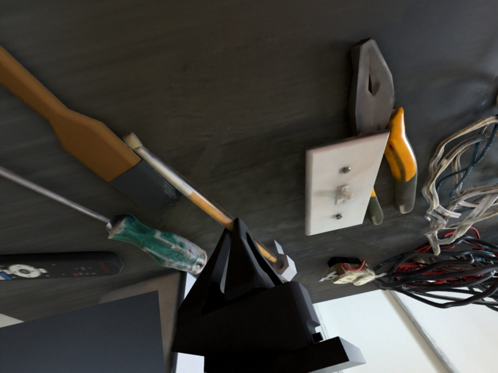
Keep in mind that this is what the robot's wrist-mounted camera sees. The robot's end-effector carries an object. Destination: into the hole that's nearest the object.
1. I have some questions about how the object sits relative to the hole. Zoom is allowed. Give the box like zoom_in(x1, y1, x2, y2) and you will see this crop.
zoom_in(230, 200, 330, 300)
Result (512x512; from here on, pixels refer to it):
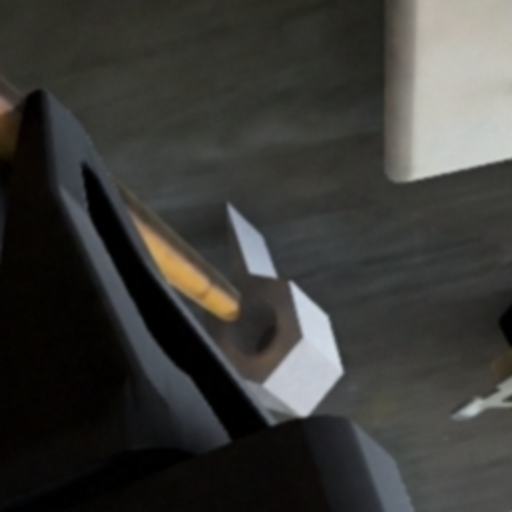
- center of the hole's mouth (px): (250, 325)
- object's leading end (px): (231, 307)
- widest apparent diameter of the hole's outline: 61 px
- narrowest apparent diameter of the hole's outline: 51 px
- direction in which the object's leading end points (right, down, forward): [0.50, 0.60, 0.62]
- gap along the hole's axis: 2 mm
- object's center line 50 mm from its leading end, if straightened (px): (122, 213)
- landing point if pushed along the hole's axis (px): (235, 310)
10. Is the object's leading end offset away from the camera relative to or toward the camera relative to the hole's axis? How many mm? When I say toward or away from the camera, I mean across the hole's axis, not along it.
away, 6 mm
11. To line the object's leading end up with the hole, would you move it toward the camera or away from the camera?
toward
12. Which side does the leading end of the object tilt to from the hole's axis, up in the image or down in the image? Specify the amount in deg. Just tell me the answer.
up, 1°
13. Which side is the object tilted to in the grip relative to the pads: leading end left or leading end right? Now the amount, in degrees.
right, 1°
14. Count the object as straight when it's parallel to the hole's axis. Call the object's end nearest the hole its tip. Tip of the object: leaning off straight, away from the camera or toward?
Away
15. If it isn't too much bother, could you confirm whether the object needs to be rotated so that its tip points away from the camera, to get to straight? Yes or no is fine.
No
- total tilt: 7°
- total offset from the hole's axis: 6 mm
